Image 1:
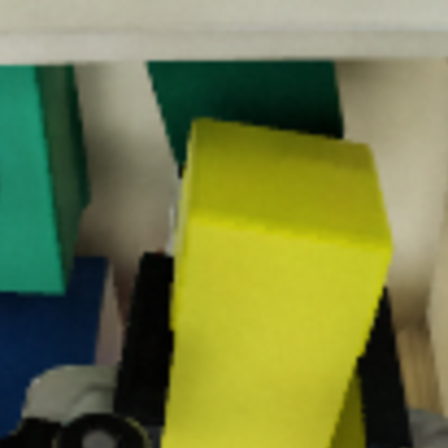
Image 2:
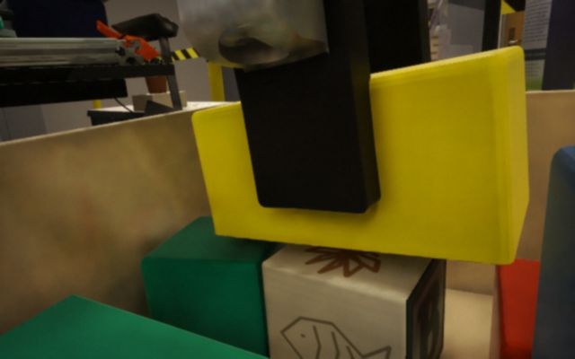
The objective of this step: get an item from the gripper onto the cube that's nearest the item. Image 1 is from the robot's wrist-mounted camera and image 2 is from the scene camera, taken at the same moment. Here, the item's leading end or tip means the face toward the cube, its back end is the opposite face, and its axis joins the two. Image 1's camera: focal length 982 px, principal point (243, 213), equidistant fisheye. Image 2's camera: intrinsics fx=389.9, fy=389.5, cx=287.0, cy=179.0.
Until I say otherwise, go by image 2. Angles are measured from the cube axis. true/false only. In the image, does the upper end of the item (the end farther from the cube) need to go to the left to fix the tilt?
false
